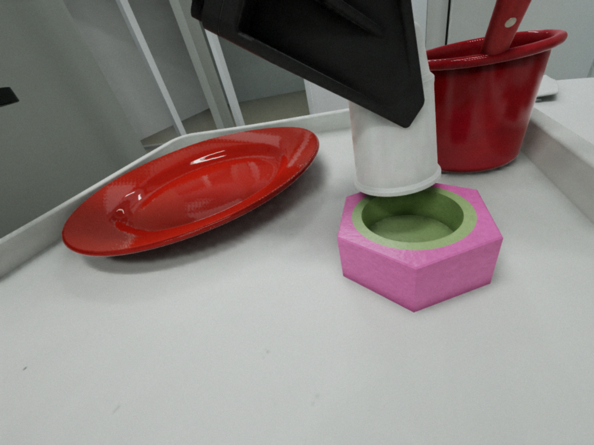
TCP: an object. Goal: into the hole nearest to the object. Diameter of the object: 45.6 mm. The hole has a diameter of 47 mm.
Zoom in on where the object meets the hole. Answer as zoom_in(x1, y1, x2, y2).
zoom_in(310, 90, 500, 280)
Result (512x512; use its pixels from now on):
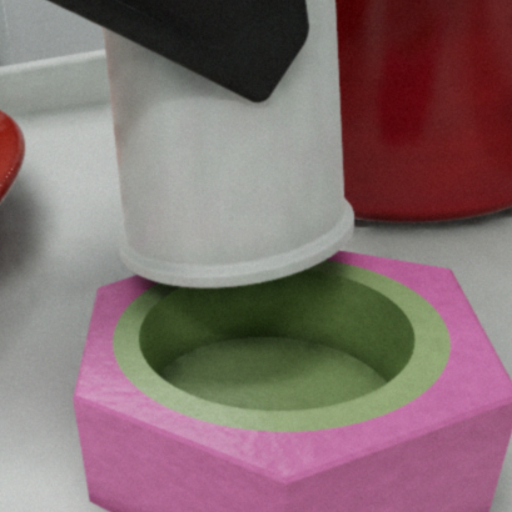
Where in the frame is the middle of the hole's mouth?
(267, 330)
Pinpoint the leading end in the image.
(230, 235)
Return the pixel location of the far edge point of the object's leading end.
(232, 193)
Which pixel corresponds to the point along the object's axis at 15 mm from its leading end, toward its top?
(224, 167)
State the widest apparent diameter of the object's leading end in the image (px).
236
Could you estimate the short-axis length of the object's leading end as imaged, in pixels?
93
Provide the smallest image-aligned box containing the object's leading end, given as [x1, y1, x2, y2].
[120, 191, 354, 289]
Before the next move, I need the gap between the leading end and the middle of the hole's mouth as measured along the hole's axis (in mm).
8.0
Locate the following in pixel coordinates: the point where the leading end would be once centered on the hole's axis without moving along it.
(268, 293)
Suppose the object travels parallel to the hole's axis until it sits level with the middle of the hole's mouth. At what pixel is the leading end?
(230, 268)
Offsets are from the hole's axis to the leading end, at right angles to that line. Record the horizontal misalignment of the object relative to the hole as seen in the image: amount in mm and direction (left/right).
7.0 mm left
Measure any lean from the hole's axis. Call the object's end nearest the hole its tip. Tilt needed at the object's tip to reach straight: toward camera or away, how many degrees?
Away, 1.8°
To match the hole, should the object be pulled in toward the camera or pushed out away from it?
Pulled in
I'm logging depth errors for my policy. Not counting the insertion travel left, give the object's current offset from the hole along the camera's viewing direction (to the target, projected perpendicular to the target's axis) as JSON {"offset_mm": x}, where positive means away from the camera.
{"offset_mm": 23.7}
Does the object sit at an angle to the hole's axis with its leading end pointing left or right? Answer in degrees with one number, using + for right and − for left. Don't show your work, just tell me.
3.5
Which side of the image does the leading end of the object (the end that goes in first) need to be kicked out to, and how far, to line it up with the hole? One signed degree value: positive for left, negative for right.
3.5°
